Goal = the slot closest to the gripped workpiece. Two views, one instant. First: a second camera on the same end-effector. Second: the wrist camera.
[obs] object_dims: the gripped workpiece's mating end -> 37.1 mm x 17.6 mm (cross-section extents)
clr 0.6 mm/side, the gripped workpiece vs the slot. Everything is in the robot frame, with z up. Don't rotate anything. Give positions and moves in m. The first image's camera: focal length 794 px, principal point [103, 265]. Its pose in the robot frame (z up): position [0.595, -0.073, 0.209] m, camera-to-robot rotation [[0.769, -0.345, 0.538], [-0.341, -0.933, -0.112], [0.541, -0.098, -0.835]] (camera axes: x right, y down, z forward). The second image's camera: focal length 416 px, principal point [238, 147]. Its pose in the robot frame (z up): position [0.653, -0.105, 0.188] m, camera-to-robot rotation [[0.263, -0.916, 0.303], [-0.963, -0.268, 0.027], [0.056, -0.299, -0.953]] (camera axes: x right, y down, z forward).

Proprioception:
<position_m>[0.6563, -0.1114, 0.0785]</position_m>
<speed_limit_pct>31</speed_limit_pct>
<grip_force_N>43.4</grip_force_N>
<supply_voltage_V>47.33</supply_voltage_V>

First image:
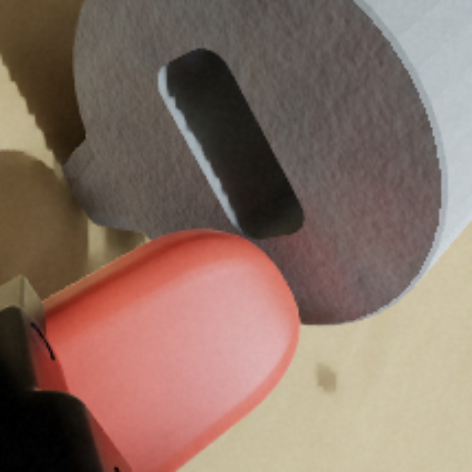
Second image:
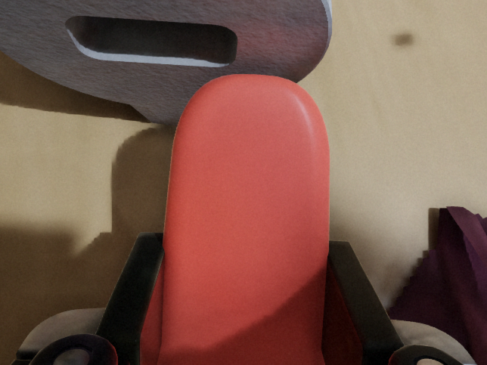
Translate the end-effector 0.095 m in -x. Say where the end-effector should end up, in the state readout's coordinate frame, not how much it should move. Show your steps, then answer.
Now at [0.6563, -0.1114, 0.0785]
Move by [-0.0950, 0.0000, 0.0000]
x: 0.6563 - 0.0950 = 0.5613
y: -0.1114 + 0.0000 = -0.1114
z: 0.0785 + 0.0000 = 0.0785
Final answer: [0.5613, -0.1114, 0.0785]
